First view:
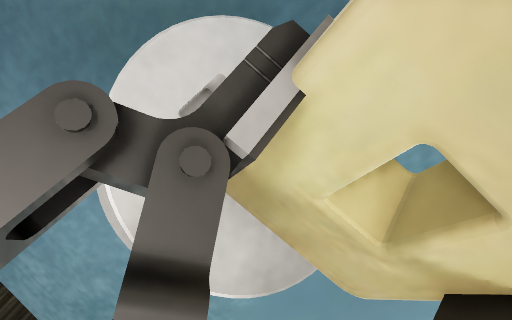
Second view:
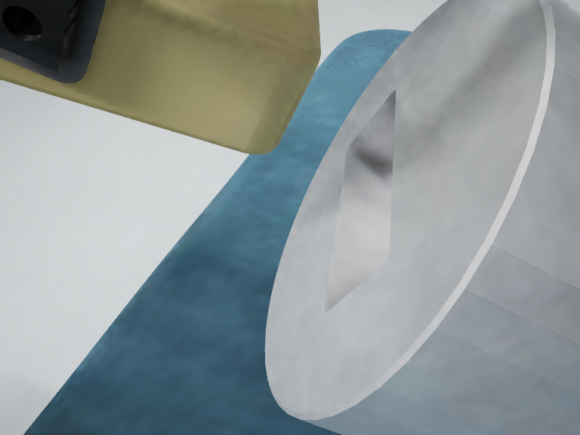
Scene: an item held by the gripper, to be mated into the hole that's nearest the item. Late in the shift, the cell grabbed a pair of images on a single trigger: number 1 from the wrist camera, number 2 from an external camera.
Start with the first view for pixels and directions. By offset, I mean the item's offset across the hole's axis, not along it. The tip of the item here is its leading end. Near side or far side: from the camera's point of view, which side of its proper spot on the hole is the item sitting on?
Near side
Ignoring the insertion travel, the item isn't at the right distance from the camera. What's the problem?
It's too close to the camera.
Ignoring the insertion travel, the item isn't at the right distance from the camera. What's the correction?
Move it farther from the camera.
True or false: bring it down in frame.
False
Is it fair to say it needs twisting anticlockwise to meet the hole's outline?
No
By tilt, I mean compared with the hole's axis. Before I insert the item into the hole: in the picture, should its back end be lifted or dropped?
Dropped
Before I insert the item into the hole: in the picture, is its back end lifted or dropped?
Lifted
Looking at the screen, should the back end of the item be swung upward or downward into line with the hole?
downward
